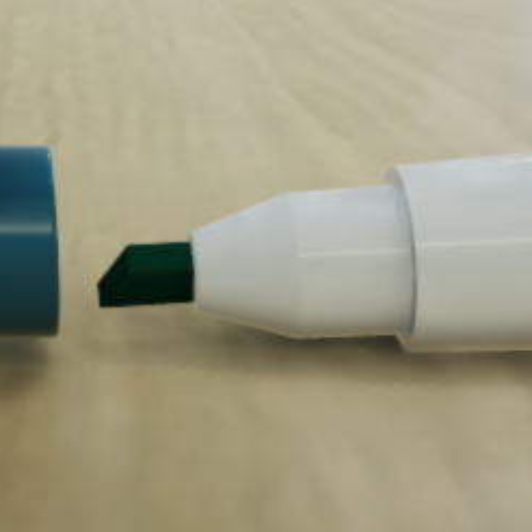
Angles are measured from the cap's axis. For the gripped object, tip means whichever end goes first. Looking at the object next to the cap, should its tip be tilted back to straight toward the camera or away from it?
Its tip should be tilted back toward the camera.

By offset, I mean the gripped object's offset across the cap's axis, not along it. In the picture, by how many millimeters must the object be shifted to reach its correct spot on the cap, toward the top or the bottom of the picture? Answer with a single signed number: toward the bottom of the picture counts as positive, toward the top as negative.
-3 mm

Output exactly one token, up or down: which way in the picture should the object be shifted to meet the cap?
up

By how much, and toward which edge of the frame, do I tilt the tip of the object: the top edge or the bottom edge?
2° toward the top edge

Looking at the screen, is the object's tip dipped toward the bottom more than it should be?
Yes

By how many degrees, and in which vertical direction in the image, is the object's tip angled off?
2° down
